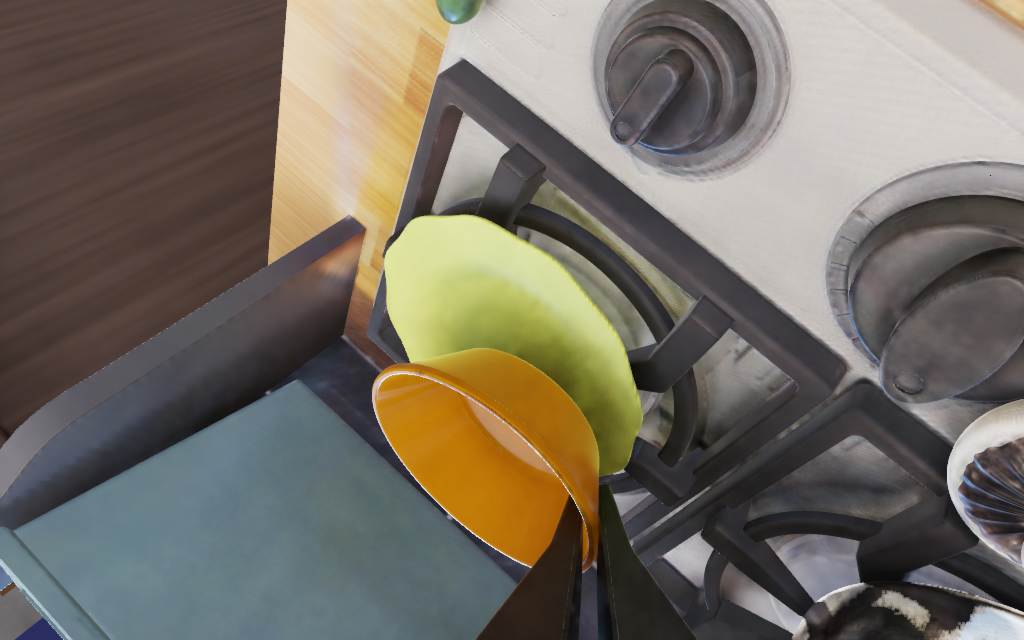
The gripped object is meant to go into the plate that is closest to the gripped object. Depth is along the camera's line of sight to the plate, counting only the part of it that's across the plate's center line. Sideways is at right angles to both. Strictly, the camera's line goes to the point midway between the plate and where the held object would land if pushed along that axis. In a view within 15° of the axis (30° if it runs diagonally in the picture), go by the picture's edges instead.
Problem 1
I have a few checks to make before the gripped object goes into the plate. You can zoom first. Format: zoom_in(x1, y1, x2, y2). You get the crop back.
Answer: zoom_in(270, 10, 860, 600)
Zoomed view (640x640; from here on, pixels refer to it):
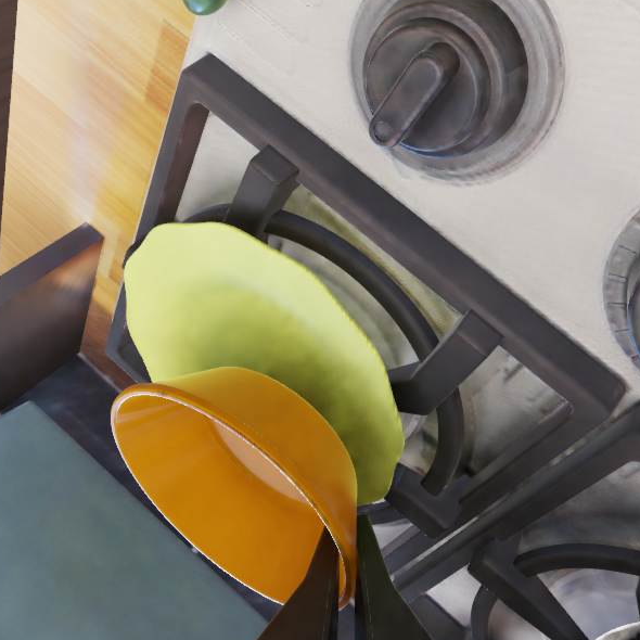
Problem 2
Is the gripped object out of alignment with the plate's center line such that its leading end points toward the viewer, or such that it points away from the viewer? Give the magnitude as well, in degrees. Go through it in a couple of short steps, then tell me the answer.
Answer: If it were straight, the gripped object would be seen about 56° from end-on
It's seen about 62° from end-on
Its back end leans 62 - 56 = 6° away from the viewer, so its leading end points toward the viewer
=> 6° toward
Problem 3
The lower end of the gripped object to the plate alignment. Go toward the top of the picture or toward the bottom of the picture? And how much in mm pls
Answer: 18.2 mm up
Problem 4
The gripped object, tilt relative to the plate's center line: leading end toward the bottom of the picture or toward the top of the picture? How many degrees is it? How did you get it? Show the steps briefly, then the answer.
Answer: Leading end at (278, 438)
20 mm back along its center line: (236, 488)
If it were straight, that would be at (235, 483)
The difference has a component of 4.6 px toward the bottom of the picture
At about 3.75 px/mm, that's 4.6 / 3.75 = 1.2 mm
Its back end leans asin(1.2 / 20) = 3° that way, so its leading end points toward the top of the picture
=> 3° up
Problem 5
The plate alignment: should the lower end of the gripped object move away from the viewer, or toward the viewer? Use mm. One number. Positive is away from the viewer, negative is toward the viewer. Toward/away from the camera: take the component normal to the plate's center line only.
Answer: 0.6
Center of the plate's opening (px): (246, 380)
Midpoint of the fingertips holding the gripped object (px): (349, 532)
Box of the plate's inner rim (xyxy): [143, 259, 366, 488]
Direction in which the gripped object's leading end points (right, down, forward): [0.58, -0.61, 0.54]
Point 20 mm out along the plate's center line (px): (202, 421)
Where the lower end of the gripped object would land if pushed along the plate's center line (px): (291, 424)
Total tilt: 7°
